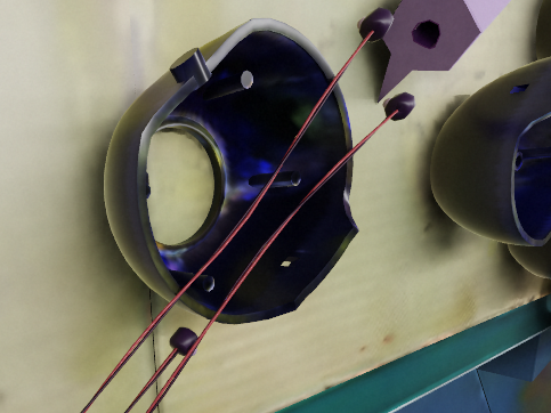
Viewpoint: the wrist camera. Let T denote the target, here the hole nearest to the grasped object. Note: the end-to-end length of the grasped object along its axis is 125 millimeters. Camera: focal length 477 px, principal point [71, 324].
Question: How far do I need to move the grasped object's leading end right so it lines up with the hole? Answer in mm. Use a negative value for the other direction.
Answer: -7

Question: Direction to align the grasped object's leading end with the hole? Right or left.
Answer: Left

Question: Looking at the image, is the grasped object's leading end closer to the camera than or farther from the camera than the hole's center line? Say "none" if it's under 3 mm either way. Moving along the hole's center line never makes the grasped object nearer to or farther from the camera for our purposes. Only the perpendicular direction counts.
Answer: Closer

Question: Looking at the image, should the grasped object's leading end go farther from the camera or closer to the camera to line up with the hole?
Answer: Farther

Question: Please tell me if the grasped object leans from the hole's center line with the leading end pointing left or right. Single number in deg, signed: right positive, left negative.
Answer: -1
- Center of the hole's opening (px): [427, 33]
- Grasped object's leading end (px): [191, 334]
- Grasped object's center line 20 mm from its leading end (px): [137, 396]
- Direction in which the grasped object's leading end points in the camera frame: [0.67, -0.71, 0.18]

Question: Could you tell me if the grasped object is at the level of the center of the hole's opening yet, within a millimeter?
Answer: No
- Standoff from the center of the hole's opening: 122 mm
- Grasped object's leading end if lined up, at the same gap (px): [165, 319]
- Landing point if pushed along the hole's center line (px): [460, 33]
